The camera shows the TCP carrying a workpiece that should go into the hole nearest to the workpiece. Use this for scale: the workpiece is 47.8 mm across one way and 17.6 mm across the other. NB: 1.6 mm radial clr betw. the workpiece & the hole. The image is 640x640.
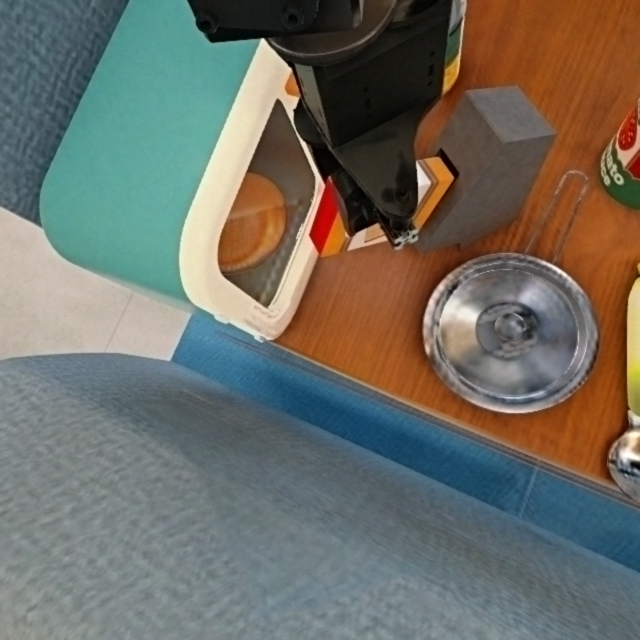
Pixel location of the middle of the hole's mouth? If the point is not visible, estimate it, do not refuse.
[428, 192]
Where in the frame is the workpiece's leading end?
[428, 196]
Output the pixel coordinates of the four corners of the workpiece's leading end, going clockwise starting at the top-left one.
[440, 155], [456, 178], [419, 232], [405, 212]
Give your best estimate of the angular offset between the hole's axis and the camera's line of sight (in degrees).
49
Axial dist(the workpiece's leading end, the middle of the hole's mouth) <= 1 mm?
Yes
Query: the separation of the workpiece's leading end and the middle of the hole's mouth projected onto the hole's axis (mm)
0
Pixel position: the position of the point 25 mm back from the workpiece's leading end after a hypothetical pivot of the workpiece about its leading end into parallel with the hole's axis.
[395, 204]
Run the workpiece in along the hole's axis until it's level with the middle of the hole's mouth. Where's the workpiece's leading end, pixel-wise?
[429, 196]
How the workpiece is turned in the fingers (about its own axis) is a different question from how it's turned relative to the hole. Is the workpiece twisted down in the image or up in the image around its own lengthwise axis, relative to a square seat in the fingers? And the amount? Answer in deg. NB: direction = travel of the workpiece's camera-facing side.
1° up
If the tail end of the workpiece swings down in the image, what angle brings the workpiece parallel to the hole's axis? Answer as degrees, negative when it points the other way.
0
